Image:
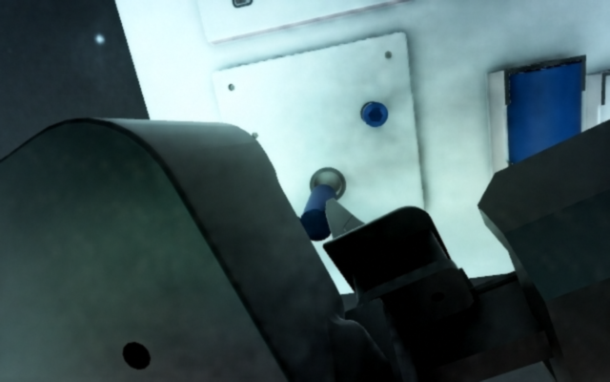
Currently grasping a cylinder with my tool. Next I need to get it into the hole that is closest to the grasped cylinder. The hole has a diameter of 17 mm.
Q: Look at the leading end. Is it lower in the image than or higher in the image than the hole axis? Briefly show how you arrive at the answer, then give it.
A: Leading end at [323, 197], hole at [327, 185]
Gap along the axis ≈ 3.0 mm
Pushed straight in, it lands at [323, 195]
Its miss has a component of 10.5 px down in the image
Scale that way ≈ 1.58 px/mm
Offset = 10.5 / 1.58 = 6.6 mm
=> Lower
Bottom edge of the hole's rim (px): [327, 198]
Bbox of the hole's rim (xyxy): [313, 171, 341, 198]
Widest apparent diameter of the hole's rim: 28 px
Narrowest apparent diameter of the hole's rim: 27 px
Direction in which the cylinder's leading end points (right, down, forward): [0.12, -0.26, 0.96]
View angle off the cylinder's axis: 16°
